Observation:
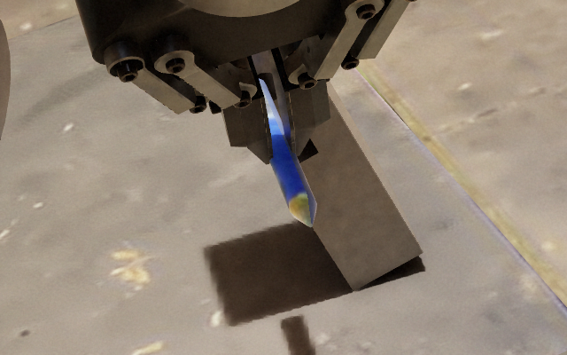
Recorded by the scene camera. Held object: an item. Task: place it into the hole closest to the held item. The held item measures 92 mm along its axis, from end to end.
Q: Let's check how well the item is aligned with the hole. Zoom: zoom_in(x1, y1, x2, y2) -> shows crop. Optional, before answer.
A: zoom_in(190, 20, 310, 140)
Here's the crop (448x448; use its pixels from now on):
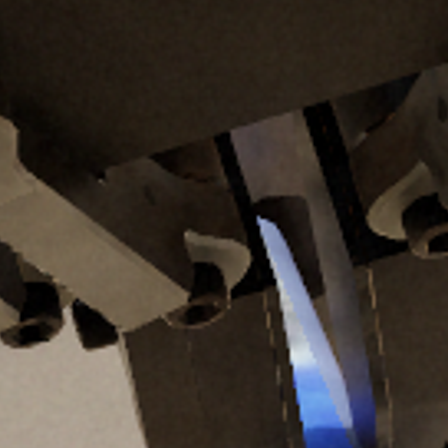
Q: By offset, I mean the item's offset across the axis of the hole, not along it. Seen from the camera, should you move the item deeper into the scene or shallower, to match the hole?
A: Deeper
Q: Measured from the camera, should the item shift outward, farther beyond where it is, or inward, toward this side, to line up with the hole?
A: Outward
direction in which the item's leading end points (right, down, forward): [-0.19, -0.47, 0.86]
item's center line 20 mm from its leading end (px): (282, 359)
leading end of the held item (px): (241, 258)
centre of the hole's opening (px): (278, 254)
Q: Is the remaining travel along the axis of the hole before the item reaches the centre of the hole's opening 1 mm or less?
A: no
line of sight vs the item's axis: 28°
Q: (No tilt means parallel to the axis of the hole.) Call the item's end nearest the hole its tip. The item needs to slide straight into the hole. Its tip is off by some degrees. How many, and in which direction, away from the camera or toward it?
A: 5 degrees, away from the camera.
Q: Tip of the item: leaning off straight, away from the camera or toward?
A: Away
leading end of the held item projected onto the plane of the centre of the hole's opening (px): (232, 236)
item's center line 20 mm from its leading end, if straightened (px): (288, 375)
